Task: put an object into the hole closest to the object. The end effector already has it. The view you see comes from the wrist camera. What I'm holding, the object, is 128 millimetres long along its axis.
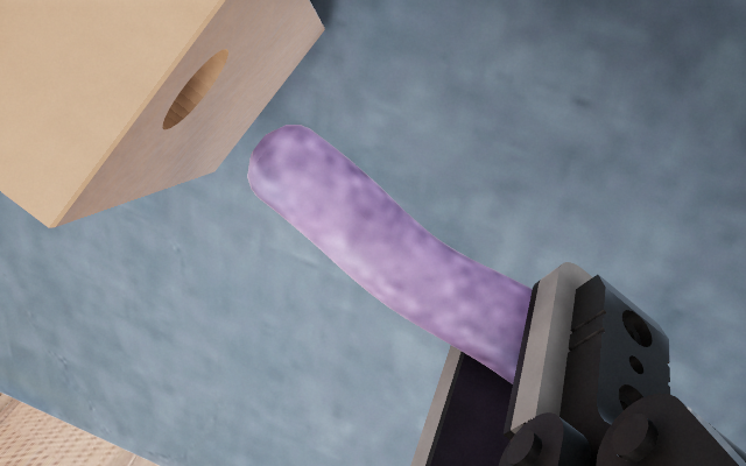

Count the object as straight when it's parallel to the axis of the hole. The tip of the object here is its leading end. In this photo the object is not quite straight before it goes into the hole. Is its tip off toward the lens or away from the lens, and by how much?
Toward the lens, 4°

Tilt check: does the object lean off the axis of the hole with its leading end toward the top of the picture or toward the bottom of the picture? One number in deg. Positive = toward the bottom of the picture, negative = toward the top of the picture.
-1

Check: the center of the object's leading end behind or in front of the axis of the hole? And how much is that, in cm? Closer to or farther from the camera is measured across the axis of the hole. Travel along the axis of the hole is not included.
0.29 cm in front

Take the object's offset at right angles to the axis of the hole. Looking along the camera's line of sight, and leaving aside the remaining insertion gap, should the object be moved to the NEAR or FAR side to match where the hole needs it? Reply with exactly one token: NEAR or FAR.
FAR
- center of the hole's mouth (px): (196, 90)
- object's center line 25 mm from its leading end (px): (371, 234)
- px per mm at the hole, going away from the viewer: 1.3
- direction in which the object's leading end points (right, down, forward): [-0.76, -0.63, -0.18]
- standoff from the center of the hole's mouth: 1.41 cm
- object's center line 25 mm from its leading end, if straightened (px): (374, 233)
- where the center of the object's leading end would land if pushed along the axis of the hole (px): (193, 88)
